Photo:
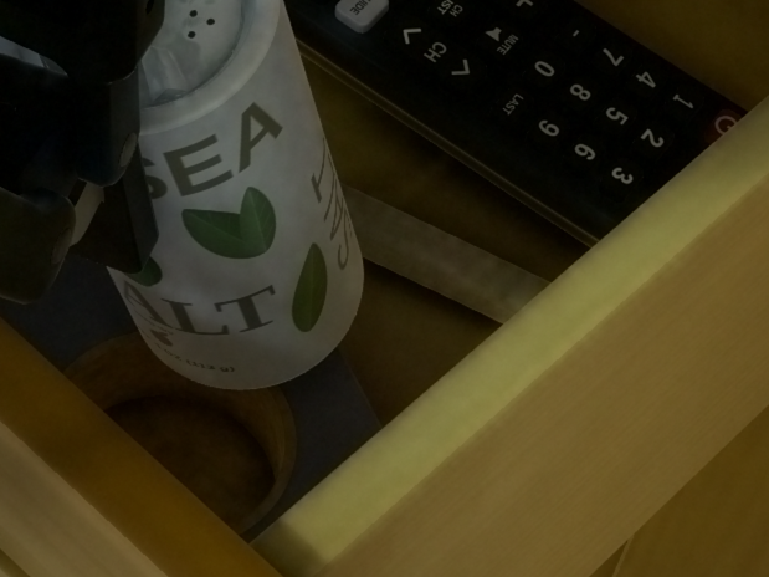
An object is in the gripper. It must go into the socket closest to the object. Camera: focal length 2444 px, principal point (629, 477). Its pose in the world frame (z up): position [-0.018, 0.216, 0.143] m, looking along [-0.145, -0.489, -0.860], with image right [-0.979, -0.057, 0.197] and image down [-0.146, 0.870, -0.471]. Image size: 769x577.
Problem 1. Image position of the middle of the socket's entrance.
(168, 438)
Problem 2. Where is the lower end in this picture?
(249, 287)
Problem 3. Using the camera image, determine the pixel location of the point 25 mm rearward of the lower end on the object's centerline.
(222, 221)
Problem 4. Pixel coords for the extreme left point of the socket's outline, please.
(50, 426)
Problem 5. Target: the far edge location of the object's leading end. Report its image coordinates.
(255, 185)
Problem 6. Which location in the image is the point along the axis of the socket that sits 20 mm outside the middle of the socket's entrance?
(172, 381)
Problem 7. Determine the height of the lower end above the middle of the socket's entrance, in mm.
23.8
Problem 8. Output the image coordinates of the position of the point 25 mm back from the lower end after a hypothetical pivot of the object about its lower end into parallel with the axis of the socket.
(259, 205)
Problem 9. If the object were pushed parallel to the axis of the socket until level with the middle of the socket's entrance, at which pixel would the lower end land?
(241, 357)
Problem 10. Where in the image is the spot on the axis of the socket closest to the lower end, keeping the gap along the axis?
(173, 370)
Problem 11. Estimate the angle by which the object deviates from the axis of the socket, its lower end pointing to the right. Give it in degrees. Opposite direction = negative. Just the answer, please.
13
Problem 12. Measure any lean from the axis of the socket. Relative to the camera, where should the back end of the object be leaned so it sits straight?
Away from the camera
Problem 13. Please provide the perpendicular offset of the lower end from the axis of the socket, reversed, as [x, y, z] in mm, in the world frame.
[10.4, 18.8, 0.0]
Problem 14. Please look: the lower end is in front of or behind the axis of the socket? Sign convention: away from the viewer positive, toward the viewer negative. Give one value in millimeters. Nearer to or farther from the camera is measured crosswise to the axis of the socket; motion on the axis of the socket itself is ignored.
18.1
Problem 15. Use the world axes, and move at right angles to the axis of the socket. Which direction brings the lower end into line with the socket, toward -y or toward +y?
+y
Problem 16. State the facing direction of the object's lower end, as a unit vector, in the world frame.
[-0.22, -0.15, -0.97]
